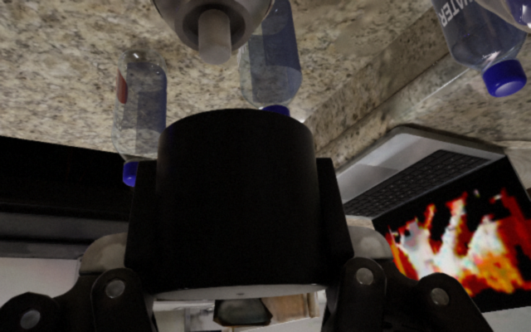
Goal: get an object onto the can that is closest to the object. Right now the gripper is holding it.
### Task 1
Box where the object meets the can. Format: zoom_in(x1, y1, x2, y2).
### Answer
zoom_in(90, 10, 360, 280)
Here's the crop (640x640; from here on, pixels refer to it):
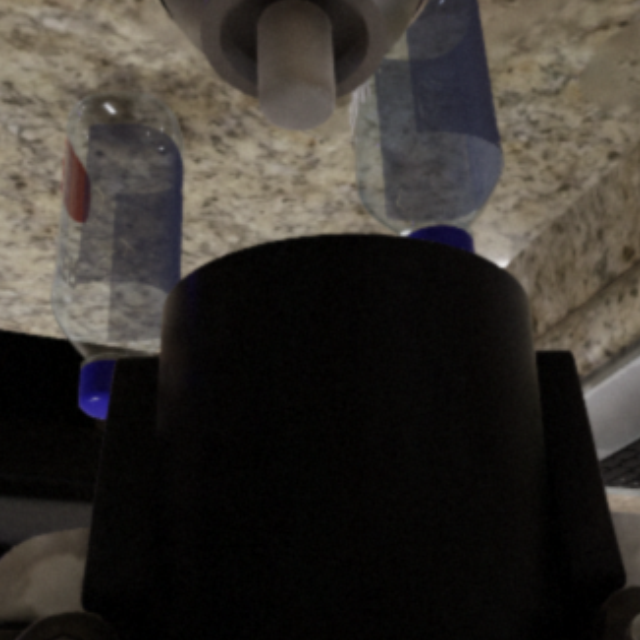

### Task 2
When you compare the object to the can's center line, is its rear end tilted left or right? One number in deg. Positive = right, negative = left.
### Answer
-2

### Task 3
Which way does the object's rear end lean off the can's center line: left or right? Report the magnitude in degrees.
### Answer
Left, 2°

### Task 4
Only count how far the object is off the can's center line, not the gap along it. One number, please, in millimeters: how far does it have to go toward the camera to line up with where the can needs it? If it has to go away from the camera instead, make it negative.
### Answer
+3.0 mm

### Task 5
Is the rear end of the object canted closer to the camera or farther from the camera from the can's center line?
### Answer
Farther

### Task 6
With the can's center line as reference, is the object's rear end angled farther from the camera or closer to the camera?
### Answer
Farther
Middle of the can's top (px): (298, 109)
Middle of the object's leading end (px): (348, 323)
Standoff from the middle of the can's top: 36.6 mm
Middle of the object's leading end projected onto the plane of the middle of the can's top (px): (336, 121)
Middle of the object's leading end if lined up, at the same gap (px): (306, 315)
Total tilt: 4°
